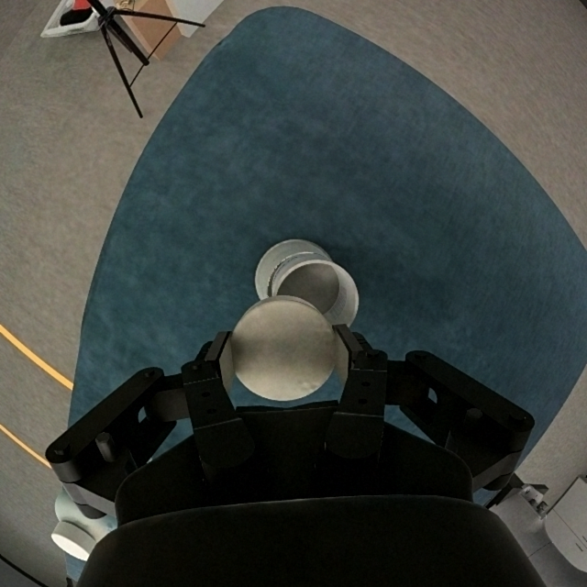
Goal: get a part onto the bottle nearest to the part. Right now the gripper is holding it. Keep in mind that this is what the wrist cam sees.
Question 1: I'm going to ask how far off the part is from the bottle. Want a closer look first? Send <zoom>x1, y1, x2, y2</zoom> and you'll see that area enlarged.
<zoom>190, 230, 420, 460</zoom>
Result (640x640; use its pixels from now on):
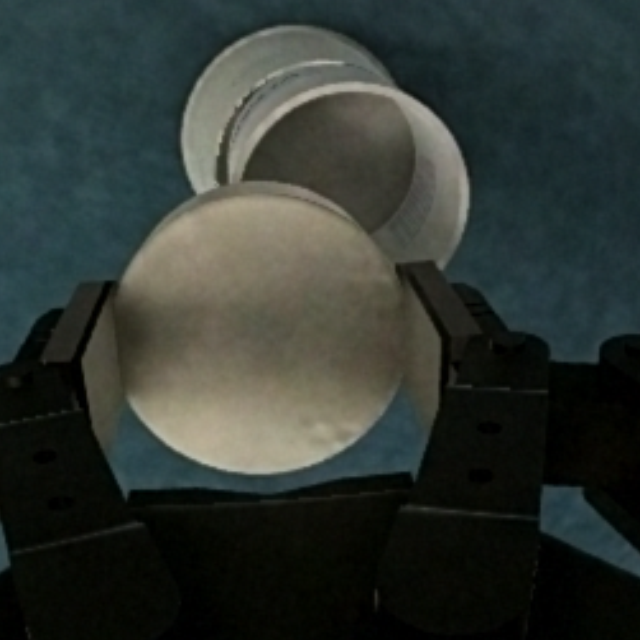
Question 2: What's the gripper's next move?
Swing the part's tail end 4° away from the camera, pivoting on its leading end. Shift the part 23.7 mm right and 15.4 mm towards the camera. Then push it straight on.
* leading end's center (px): (258, 310)
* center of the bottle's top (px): (351, 204)
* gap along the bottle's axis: 2.7 mm
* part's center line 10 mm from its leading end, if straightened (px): (260, 330)
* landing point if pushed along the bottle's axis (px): (258, 306)
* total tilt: 4°
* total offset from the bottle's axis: 28.2 mm
